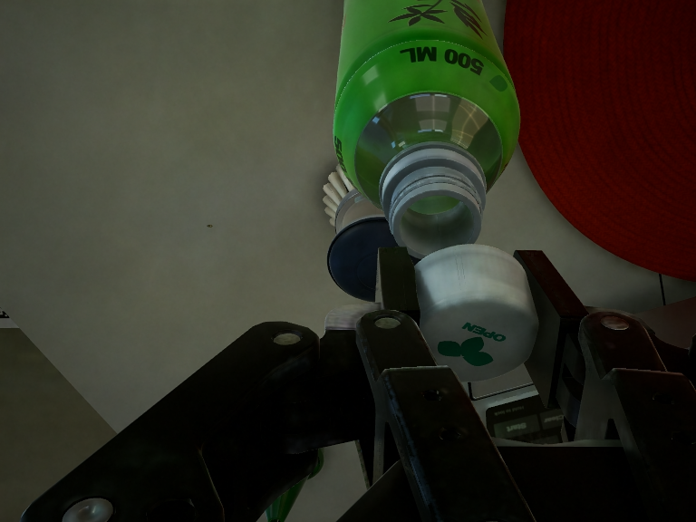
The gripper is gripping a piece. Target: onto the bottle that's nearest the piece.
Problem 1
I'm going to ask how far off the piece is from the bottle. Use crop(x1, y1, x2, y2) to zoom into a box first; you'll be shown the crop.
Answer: crop(300, 80, 660, 440)
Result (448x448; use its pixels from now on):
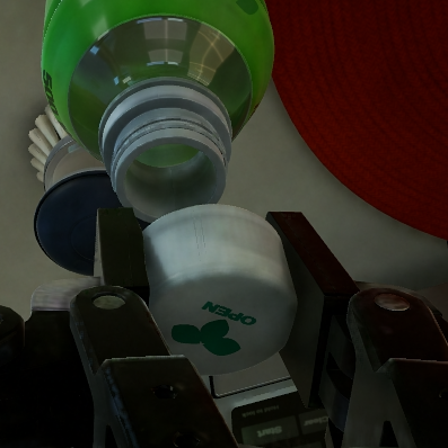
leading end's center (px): (203,259)
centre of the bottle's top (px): (170,183)
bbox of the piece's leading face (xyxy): [125, 200, 282, 311]
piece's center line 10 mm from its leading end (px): (210,298)
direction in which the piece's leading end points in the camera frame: [-0.01, -0.68, 0.73]
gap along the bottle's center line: 35 mm
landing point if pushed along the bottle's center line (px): (187,156)
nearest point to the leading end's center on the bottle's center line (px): (182,287)
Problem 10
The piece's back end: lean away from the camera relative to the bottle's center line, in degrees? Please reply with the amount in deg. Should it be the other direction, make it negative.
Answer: +5
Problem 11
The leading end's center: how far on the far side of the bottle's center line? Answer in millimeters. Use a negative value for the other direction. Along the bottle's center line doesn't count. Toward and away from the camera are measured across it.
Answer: -7
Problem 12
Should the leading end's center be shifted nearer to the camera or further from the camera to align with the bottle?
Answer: further
